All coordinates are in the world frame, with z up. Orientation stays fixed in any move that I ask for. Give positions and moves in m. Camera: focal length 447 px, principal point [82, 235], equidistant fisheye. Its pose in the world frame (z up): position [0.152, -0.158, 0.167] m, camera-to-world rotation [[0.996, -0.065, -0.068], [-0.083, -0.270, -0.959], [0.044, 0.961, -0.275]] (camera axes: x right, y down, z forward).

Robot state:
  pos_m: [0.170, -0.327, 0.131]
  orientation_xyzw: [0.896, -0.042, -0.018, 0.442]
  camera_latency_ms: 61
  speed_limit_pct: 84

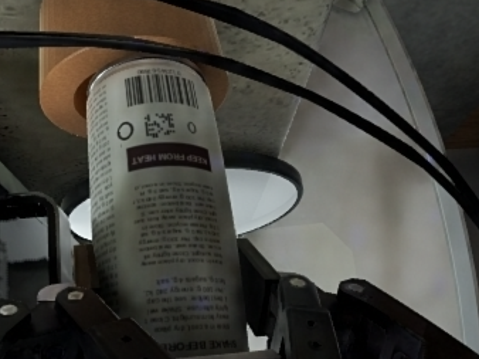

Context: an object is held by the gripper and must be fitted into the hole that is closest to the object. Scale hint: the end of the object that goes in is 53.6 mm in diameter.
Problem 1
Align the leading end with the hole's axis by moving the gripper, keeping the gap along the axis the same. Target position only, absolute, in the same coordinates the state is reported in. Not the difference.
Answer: [0.165, -0.337, 0.131]
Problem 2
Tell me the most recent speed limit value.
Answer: 84%
